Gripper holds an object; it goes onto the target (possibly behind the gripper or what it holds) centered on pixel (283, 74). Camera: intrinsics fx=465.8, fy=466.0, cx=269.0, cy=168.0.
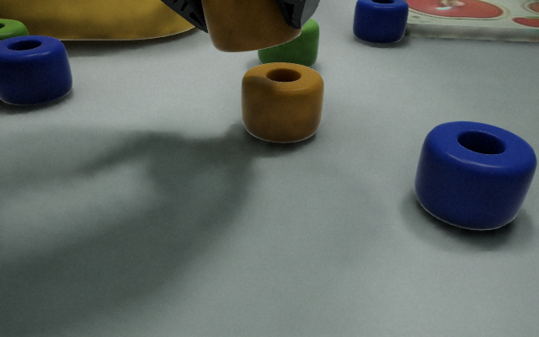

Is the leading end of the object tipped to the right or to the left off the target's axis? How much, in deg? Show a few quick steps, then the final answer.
Leading end at [258, 42]
10 mm back along its center line: [252, 7]
If it were straight, that would be at [259, 7]
The difference has a component of 6.9 px to the left
At about 3.47 px/mm, that's 6.9 / 3.47 = 2.0 mm
Its top leans asin(2.0 / 10) = 12° that way, so its leading end points to the right
Final answer: right, 12 degrees
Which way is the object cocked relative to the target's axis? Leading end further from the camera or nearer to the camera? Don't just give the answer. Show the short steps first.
Leading end at [258, 42]
10 mm back along its center line: [252, 7]
If it were straight, that would be at [259, 7]
The difference has a component of 1.1 px further from the camera
At about 0.9 px/mm, that's 1.1 / 0.9 = 1.2 mm
Its top leans asin(1.2 / 10) = 7° that way, so its leading end points nearer to the camera
Final answer: nearer
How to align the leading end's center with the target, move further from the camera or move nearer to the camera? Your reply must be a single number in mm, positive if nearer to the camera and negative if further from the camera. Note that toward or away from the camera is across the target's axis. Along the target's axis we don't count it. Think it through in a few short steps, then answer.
Leading end at [258, 42], target at [283, 74]
Gap along the axis ≈ 13.6 mm
Pushed straight on, it lands at [258, 85]
Its miss has a component of 11.0 px nearer to the camera
Scale that way ≈ 1.2 px/mm
Offset = 11.0 / 1.2 = 9.2 mm
Final answer: -9.2
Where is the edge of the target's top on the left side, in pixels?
[243, 73]
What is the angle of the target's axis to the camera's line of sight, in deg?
68 degrees
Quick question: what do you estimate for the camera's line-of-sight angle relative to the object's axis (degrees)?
80 degrees
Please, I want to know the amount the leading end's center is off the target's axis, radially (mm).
12.2 mm
